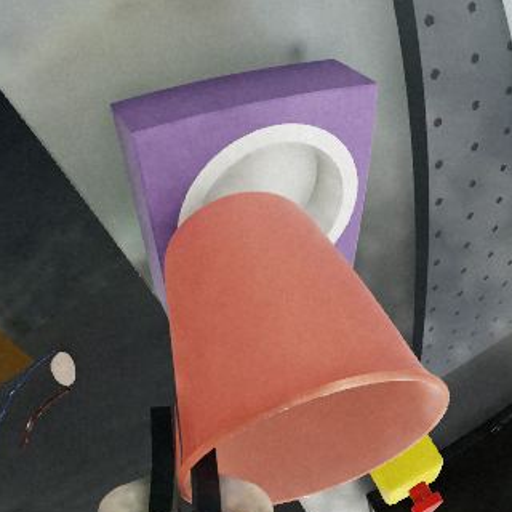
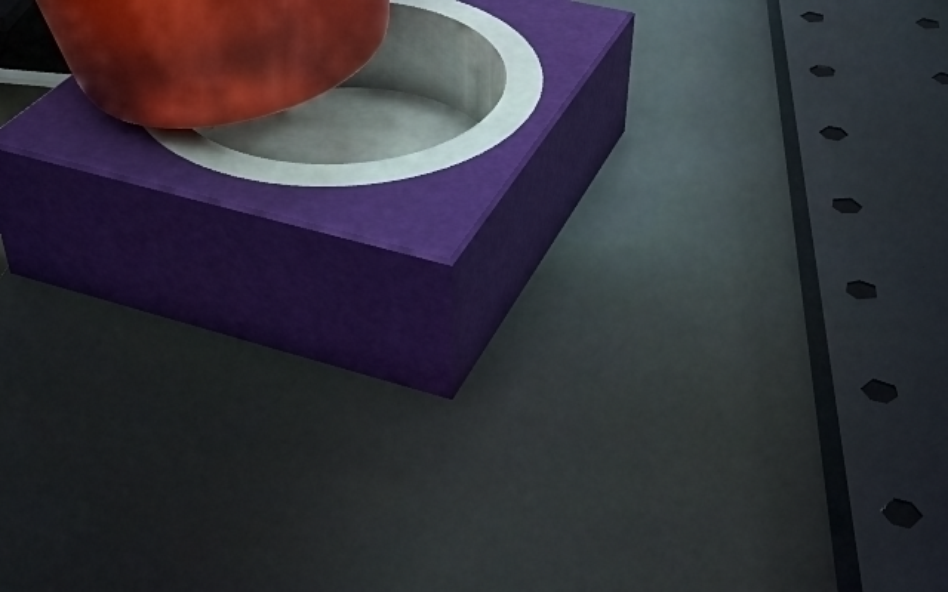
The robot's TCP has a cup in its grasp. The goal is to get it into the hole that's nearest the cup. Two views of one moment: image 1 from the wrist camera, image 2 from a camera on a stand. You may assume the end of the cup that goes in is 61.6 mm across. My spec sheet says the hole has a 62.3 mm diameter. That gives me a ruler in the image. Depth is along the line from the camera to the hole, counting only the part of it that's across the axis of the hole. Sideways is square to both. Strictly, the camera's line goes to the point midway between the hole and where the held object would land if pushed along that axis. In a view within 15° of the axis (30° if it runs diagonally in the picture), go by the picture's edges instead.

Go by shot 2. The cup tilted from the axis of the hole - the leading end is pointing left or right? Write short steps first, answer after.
Leading end at (237, 52)
10 mm back along its center line: (224, 2)
If it were straight, that would be at (232, 2)
The difference has a component of 8.3 px left
At about 5.67 px/mm, that's 8.3 / 5.67 = 1.5 mm
Its back end leans asin(1.5 / 10) = 9° that way, so its leading end points right
Answer: right
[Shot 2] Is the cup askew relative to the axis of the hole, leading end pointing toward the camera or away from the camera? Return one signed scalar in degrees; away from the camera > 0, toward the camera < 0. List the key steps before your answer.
Leading end at (237, 52)
10 mm back along its center line: (224, 2)
If it were straight, that would be at (232, 2)
The difference has a component of 0.7 px away from the camera
At about 2.47 px/mm, that's 0.7 / 2.47 = 0.3 mm
Its back end leans asin(0.3 / 10) = 2° that way, so its leading end points toward the camera
Answer: -2
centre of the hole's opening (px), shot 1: (273, 216)
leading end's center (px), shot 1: (239, 250)
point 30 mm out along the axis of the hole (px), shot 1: (314, 265)
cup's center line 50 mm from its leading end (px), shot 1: (284, 360)
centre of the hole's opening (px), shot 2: (338, 74)
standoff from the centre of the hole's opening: 4.6 mm
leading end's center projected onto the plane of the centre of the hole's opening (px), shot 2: (240, 74)
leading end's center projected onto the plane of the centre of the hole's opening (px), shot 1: (234, 243)
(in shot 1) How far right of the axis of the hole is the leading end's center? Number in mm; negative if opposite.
-18.1
